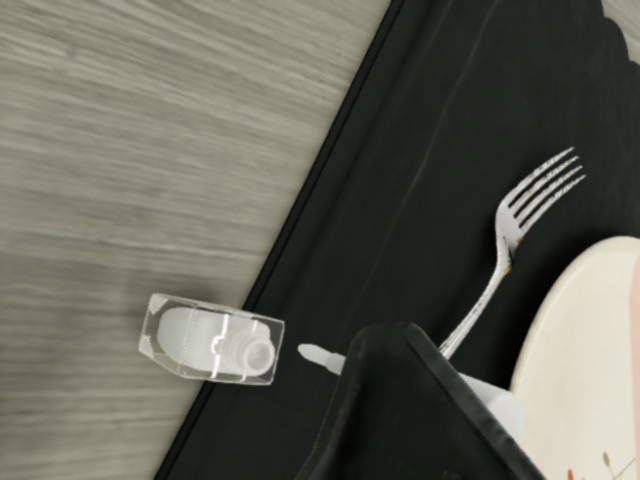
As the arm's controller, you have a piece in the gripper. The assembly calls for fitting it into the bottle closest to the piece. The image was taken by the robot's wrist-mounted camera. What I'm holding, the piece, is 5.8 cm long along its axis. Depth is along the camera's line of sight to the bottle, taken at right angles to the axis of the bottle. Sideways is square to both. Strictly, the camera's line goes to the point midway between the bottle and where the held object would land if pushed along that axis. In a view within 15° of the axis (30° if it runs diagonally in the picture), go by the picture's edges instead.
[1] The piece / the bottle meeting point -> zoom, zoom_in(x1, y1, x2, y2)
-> zoom_in(210, 260, 370, 420)
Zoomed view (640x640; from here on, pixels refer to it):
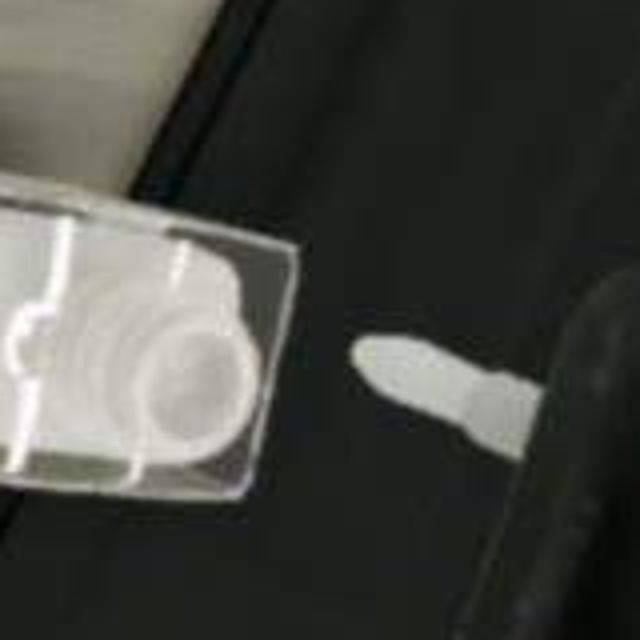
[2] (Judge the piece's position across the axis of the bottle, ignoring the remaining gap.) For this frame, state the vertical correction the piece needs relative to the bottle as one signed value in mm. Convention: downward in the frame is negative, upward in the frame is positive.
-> -6 mm
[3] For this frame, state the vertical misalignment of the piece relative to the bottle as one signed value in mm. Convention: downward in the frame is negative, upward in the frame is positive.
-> +6 mm
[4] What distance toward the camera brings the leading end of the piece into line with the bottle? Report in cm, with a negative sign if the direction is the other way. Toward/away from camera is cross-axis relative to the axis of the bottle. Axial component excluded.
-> 0.0
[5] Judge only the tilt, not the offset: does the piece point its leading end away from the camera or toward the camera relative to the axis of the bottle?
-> toward
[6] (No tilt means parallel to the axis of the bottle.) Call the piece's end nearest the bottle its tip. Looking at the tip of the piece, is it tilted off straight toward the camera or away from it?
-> Toward
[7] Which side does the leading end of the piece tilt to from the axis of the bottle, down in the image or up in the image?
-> up
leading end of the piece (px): (367, 351)
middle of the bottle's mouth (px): (197, 387)
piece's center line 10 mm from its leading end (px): (469, 397)
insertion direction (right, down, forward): [-0.61, -0.05, 0.79]
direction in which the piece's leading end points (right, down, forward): [-0.62, -0.13, 0.77]
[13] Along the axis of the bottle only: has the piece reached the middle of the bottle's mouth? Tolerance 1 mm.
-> no
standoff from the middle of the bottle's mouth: 1.6 cm
